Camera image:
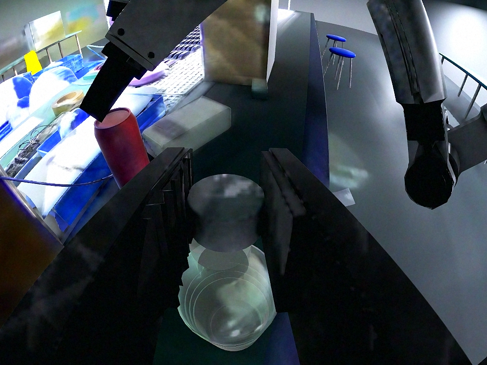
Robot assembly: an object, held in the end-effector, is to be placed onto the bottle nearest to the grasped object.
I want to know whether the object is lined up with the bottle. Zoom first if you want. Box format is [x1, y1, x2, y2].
[190, 180, 320, 310]
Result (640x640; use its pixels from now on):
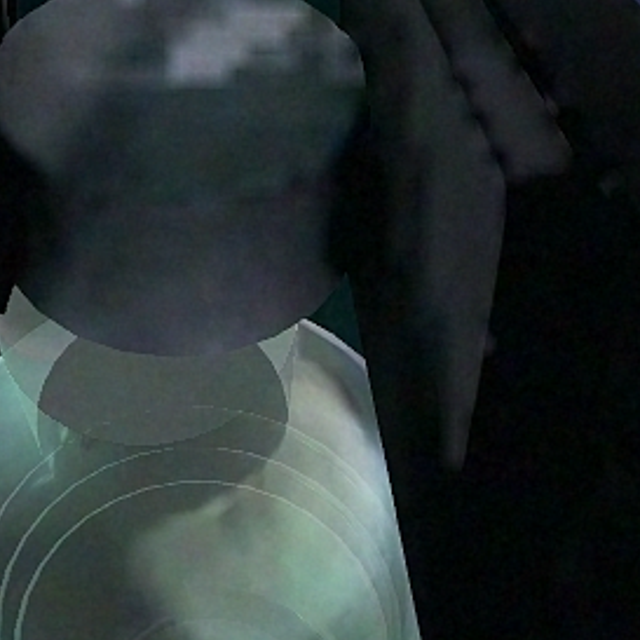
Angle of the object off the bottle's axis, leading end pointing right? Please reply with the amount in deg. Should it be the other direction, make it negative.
-3
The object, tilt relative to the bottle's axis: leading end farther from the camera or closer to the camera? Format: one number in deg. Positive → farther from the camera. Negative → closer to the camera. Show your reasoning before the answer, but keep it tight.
If it were straight, the object would be seen about 32° from end-on
It's seen about 45° from end-on
Its rear end leans 45 - 32 = 13° farther from the camera, so its leading end points closer to the camera
=> -13
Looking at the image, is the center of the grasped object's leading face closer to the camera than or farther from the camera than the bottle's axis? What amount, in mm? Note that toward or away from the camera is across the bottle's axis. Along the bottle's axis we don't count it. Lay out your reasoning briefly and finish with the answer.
Leading end at [177, 227], bottle at [145, 304]
Gap along the axis ≈ 5.1 mm
Pushed straight on, it lands at [180, 264]
Its miss has a component of 35.9 px farther from the camera
Scale that way ≈ 11.87 px/mm
Offset = 35.9 / 11.87 = 3.0 mm
=> Farther, 3.0 mm
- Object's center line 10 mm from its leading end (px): [176, 116]
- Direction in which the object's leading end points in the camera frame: [-0.04, 0.83, 0.55]
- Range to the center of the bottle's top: 8.3 cm
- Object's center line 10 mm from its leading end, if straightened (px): [170, 142]
